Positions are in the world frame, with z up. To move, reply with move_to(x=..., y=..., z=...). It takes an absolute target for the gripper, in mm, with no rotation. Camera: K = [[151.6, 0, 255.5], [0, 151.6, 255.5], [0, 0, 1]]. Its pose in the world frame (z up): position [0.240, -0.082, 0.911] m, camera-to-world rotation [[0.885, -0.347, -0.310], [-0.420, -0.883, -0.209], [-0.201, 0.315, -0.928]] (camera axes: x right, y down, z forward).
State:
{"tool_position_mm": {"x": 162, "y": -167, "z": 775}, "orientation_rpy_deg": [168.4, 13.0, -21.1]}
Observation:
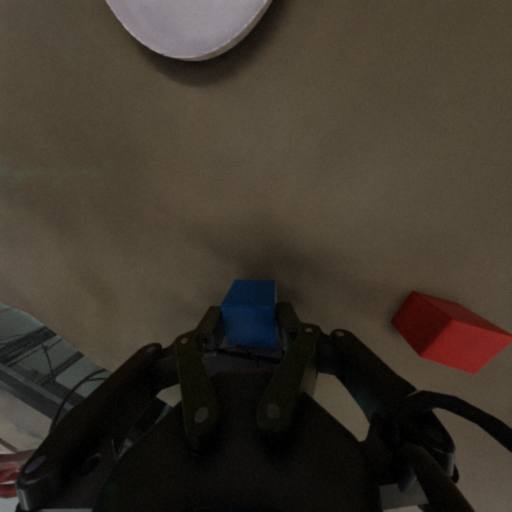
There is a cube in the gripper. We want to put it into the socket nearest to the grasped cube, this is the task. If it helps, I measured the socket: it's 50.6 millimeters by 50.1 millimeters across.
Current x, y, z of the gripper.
{"x": 162, "y": -167, "z": 775}
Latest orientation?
[168.4, 13.0, -21.1]
